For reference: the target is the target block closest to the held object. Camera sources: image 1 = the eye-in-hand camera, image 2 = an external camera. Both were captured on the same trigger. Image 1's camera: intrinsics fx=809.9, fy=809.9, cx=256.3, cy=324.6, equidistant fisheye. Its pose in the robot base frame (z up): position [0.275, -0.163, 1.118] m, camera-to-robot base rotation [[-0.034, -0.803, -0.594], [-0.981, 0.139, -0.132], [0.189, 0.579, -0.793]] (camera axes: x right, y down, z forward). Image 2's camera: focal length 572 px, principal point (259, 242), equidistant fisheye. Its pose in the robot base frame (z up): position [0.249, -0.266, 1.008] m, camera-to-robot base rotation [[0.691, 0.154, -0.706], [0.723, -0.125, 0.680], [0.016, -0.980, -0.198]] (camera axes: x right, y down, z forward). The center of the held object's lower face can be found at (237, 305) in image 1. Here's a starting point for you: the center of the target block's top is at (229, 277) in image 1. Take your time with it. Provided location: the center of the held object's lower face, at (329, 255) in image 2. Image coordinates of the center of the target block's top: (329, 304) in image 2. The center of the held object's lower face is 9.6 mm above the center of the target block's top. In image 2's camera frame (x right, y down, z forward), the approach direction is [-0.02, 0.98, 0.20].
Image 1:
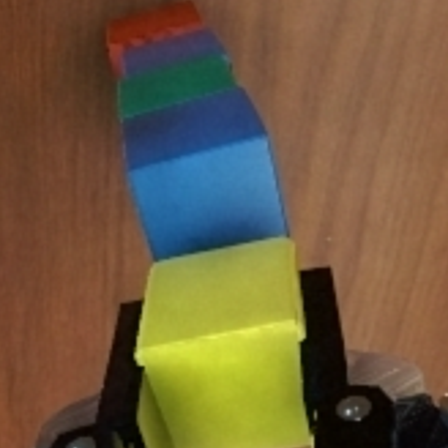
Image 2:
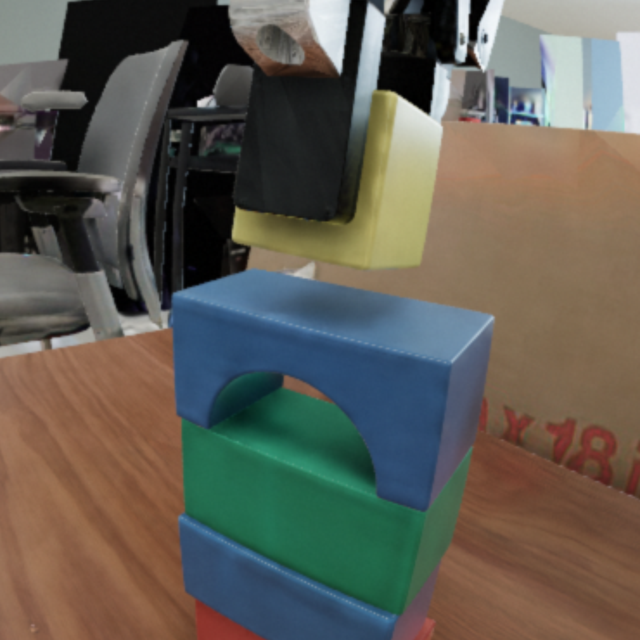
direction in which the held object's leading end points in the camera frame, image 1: [-0.01, -0.58, 0.81]
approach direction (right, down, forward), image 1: [-0.19, -0.58, 0.79]
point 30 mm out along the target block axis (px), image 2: (335, 150)
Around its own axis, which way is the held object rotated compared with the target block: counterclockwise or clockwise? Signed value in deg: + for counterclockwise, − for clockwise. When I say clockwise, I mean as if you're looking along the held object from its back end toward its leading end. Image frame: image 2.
1.4
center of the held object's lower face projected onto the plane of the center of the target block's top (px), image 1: (229, 280)
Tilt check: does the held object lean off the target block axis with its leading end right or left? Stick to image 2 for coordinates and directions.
left
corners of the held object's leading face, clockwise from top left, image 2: (226, 241), (303, 243), (422, 268), (366, 273)
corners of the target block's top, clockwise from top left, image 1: (123, 173), (268, 133), (317, 363), (198, 397)
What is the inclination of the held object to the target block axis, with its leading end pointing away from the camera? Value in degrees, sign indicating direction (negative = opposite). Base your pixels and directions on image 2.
-7.5
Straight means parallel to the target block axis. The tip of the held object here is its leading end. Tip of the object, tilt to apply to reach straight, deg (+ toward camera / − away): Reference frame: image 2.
-7.5°
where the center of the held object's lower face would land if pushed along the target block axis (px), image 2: (327, 303)
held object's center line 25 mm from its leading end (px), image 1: (236, 384)
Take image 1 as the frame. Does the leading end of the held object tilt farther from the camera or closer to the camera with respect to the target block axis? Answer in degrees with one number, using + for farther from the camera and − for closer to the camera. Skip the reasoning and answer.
2.9
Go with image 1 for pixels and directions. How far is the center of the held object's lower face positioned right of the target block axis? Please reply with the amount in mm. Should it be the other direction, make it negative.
-0.2
